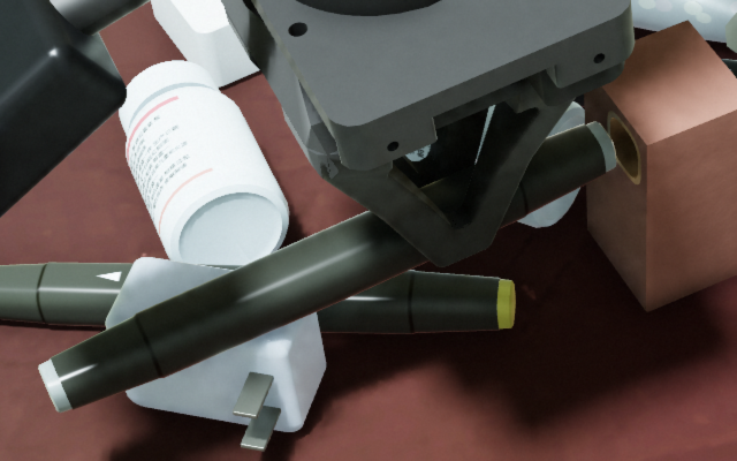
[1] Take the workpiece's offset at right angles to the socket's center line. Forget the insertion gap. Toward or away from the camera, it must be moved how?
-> Toward the camera

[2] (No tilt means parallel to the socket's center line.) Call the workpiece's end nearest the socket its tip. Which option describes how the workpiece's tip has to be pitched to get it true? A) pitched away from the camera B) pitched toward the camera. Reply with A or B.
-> A

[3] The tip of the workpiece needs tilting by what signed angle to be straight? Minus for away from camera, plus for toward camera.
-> -4°

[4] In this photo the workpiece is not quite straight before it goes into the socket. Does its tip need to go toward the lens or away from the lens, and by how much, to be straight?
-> Away from the lens, 4°

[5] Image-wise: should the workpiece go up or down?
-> Down

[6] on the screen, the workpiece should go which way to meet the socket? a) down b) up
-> a

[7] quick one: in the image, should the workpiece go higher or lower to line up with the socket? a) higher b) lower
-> b

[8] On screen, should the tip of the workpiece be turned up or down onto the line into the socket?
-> down

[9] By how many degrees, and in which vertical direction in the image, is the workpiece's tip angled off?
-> 2° up

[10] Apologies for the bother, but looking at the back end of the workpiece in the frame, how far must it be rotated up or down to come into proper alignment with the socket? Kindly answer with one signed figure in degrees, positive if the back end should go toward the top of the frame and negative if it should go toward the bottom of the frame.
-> +2°
